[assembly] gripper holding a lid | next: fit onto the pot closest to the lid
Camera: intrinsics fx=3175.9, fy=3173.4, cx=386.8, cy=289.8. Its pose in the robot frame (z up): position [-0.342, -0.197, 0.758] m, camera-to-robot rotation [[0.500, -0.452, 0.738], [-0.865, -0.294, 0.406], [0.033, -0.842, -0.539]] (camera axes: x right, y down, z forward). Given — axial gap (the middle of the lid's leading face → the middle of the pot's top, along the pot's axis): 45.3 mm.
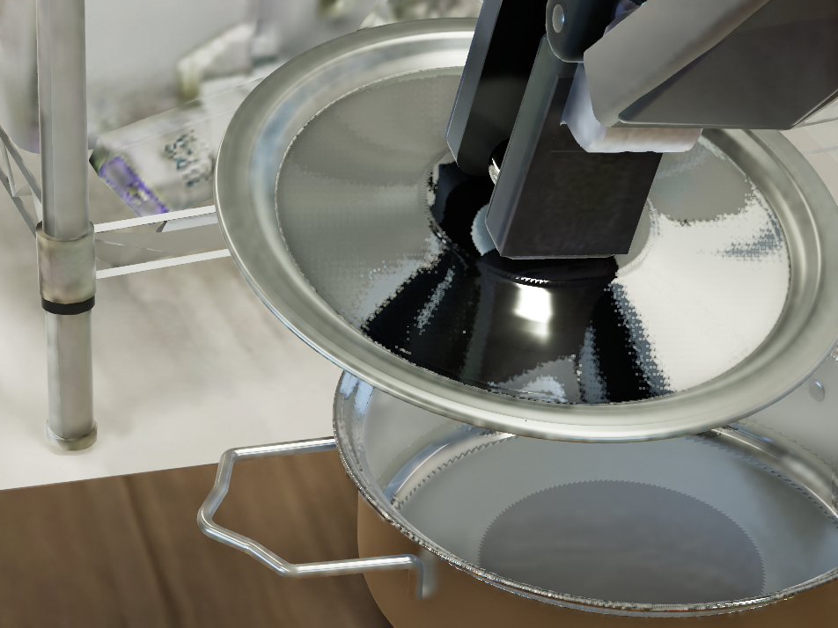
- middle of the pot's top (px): (634, 419)
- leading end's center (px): (533, 227)
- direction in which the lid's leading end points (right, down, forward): [-0.16, 0.75, 0.64]
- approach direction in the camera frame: [-0.03, 0.84, 0.54]
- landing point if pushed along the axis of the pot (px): (517, 468)
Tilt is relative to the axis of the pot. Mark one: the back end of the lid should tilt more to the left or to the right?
left
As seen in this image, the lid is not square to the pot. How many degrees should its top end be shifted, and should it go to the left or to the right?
8 degrees, to the left
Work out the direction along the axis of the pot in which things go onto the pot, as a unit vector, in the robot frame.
[0.00, 0.00, -1.00]
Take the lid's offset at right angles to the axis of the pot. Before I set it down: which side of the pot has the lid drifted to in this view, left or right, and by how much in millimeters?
Left, 18.3 millimeters
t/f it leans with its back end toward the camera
true
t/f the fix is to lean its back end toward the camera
false
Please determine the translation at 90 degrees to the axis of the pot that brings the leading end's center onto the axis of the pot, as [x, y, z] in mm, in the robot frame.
[22.6, -9.8, 0.0]
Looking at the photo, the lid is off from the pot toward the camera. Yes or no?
Yes
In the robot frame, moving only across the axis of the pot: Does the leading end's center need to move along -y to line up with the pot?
yes
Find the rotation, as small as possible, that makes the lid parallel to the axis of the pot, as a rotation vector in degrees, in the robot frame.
[-10, 3, 0]
